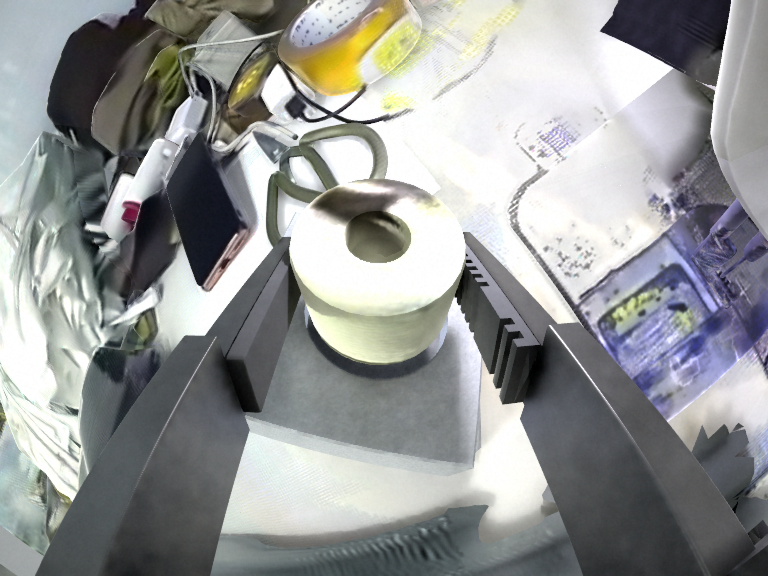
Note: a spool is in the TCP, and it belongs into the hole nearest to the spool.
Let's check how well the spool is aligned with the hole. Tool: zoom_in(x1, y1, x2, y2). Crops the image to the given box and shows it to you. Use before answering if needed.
zoom_in(260, 190, 550, 480)
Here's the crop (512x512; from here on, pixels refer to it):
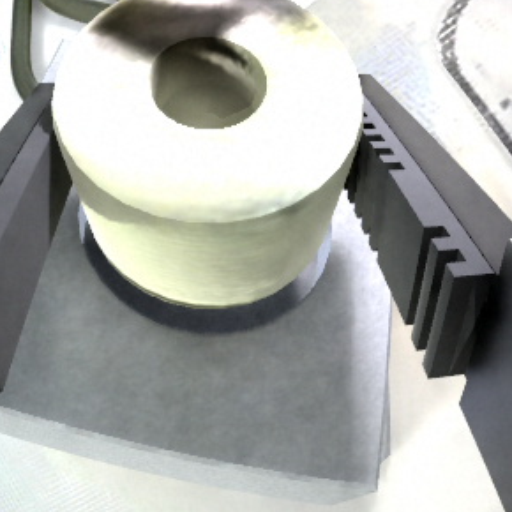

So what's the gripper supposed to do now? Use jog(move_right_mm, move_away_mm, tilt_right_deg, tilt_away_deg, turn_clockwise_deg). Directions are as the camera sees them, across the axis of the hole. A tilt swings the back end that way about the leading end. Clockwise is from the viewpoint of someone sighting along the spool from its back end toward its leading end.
jog(0.1, -0.2, 5, 4, 0)
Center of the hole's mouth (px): (207, 211)
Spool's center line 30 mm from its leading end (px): (208, 79)
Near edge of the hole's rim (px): (186, 332)
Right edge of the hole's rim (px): (333, 233)
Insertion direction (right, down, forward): [-0.11, 0.57, 0.81]
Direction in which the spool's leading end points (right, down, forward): [-0.01, 0.53, 0.85]
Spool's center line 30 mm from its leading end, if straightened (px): (231, 70)
